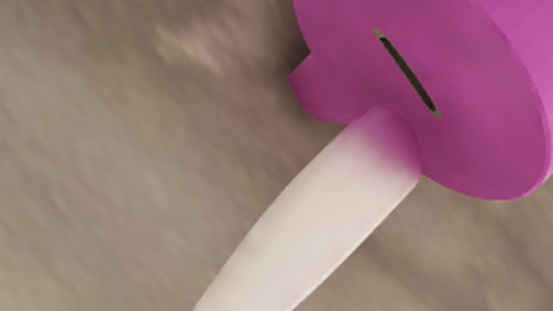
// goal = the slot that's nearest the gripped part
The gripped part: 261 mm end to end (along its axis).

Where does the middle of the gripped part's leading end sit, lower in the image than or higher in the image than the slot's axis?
Lower

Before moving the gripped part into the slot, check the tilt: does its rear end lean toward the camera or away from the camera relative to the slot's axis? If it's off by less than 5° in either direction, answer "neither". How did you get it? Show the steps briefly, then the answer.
If it were straight, the gripped part would be seen about 64° from end-on
It's seen about 51° from end-on
Its rear end leans 64 - 51 = 13° toward the camera, so its leading end points away from the camera
So: Toward
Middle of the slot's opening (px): (409, 74)
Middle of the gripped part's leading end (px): (409, 126)
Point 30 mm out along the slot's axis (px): (295, 177)
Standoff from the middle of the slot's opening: 7.3 mm
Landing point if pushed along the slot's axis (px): (435, 102)
